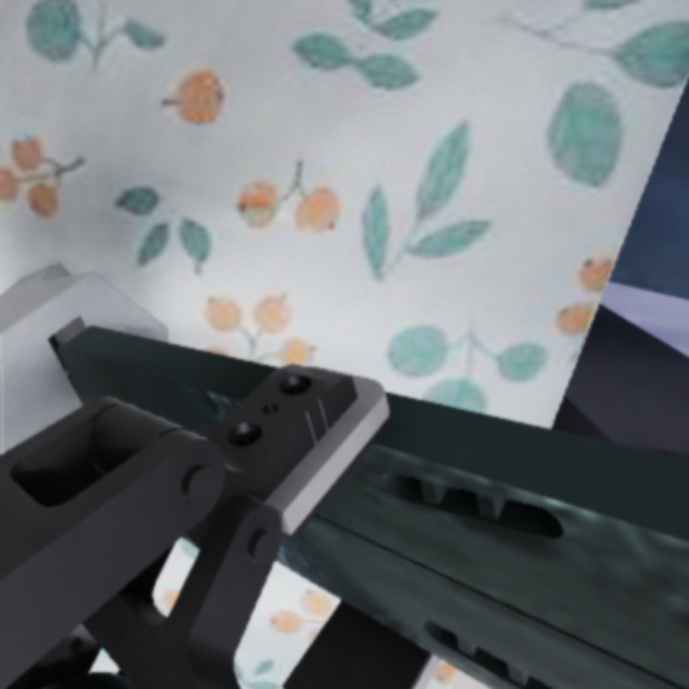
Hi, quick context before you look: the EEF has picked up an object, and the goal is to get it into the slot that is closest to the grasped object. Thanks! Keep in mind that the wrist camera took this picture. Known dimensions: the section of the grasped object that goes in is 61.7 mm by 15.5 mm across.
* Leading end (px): (97,394)
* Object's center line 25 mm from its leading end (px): (133,409)
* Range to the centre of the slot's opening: 22.9 cm
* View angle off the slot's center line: 37 deg
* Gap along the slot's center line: 4.4 mm
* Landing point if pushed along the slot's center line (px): (91,394)
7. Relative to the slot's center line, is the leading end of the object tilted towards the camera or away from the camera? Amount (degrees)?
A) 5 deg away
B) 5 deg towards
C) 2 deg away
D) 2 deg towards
C
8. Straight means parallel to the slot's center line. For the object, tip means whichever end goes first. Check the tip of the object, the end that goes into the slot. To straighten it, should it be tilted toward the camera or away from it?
Toward the camera
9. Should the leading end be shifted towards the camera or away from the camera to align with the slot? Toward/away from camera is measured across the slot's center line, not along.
Away
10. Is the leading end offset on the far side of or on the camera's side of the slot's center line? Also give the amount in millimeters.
3.1 mm to the camera's side
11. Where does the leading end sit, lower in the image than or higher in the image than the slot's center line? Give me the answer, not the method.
Lower
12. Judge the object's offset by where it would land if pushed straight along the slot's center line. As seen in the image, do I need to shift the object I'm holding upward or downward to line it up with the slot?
upward
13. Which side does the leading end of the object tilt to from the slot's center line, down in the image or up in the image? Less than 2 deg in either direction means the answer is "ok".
Up
